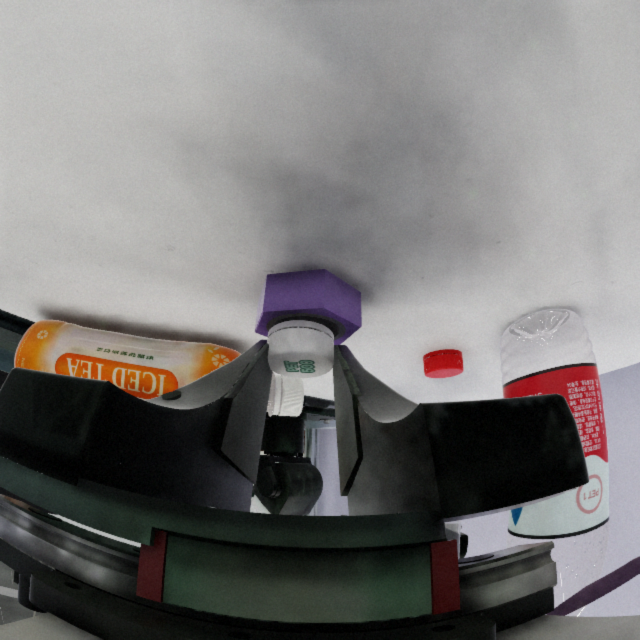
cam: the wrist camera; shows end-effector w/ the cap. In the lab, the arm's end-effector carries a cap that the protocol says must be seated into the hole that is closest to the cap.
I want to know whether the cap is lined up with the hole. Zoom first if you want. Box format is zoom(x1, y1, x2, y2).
zoom(240, 280, 380, 420)
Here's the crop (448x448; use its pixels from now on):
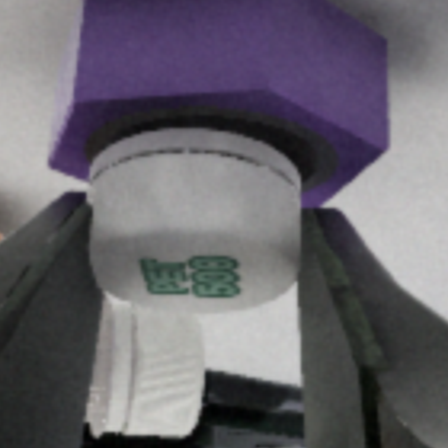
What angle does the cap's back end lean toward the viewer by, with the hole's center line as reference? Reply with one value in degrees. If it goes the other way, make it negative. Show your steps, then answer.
If it were straight, the cap would be seen about 69° from end-on
It's seen about 62° from end-on
Its back end leans 69 - 62 = 7° toward the viewer, so its leading end points away from the viewer
Final answer: 7
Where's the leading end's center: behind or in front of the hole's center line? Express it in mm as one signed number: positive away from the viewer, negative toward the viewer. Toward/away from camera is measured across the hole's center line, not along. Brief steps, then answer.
Leading end at [195, 183], hole at [211, 160]
Gap along the axis ≈ 3.7 mm
Pushed straight in, it lands at [196, 159]
Its miss has a component of 0.7 px toward the viewer
Scale that way ≈ 2.6 px/mm
Offset = 0.7 / 2.6 = 0.3 mm
Final answer: -0.3
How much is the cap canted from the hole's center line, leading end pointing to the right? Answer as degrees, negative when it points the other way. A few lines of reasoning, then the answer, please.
Leading end at [195, 183]
10 mm back along its center line: [191, 246]
If it were straight, that would be at [191, 250]
The difference has a component of 0.4 px to the right
At about 7.21 px/mm, that's 0.4 / 7.21 = 0.1 mm
Its back end leans asin(0.1 / 10) = 1° that way, so its leading end points to the left
Final answer: -1
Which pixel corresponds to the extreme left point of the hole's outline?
[103, 154]
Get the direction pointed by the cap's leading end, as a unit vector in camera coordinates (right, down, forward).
[0.01, -0.85, 0.52]
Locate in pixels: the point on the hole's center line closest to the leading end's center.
[209, 184]
